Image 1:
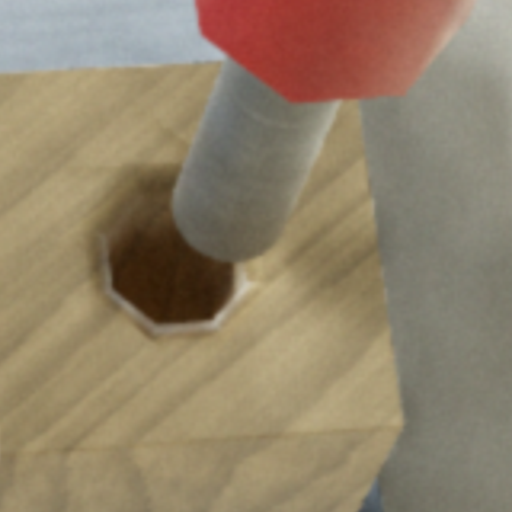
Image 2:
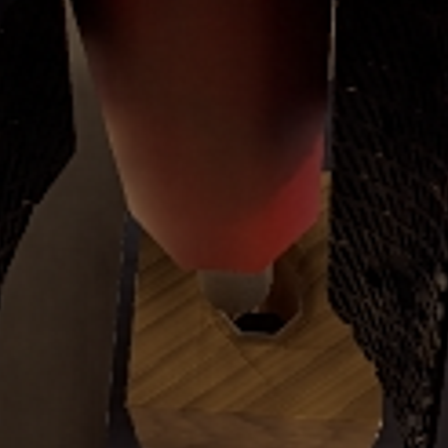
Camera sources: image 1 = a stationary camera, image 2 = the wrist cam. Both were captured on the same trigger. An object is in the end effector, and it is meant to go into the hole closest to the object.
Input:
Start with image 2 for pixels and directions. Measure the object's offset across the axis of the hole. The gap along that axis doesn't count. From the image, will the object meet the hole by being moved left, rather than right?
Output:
No
